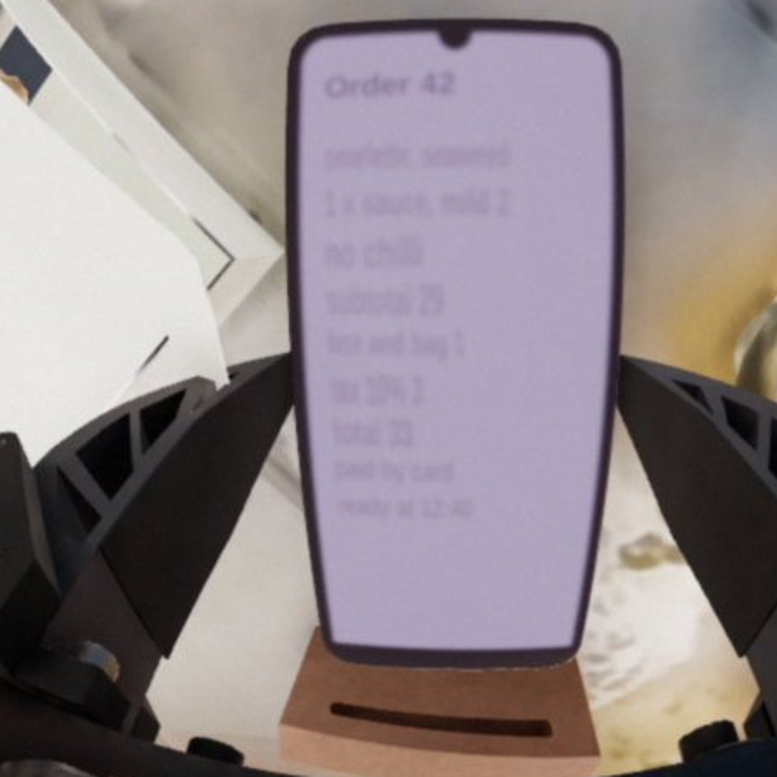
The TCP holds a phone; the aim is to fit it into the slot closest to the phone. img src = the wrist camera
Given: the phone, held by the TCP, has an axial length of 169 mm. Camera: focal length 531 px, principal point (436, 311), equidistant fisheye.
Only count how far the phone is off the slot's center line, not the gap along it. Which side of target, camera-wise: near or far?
Near.
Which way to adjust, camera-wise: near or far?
Far.
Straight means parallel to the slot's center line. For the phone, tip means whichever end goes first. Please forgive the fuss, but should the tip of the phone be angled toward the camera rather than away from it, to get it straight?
Yes
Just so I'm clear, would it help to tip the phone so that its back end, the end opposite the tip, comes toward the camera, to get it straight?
No
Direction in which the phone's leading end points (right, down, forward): [0.00, 0.99, 0.15]
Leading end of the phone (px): (450, 664)
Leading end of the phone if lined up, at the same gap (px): (460, 653)
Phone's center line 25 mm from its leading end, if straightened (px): (464, 603)
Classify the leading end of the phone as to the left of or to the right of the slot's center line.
Left
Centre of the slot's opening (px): (442, 722)
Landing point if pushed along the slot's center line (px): (433, 732)
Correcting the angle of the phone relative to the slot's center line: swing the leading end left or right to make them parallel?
Left
